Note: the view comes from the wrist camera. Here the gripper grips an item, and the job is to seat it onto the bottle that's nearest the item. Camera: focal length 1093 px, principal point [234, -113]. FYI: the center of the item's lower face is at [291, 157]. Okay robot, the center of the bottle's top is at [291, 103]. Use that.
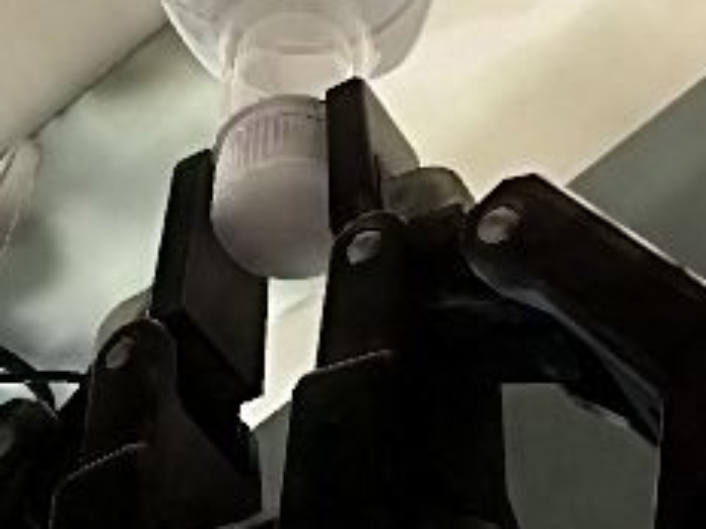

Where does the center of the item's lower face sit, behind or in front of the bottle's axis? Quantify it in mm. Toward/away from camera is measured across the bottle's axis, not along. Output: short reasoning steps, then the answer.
Leading end at [291, 157], bottle at [291, 103]
Gap along the axis ≈ 10.4 mm
Pushed straight on, it lands at [292, 120]
Its miss has a component of 16.9 px away from the viewer
Scale that way ≈ 4.55 px/mm
Offset = 16.9 / 4.55 = 3.7 mm
Answer: 3.7 mm behind
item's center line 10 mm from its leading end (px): [290, 196]
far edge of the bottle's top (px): [289, 153]
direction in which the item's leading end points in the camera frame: [0.05, -0.43, 0.90]
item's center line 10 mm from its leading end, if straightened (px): [289, 196]
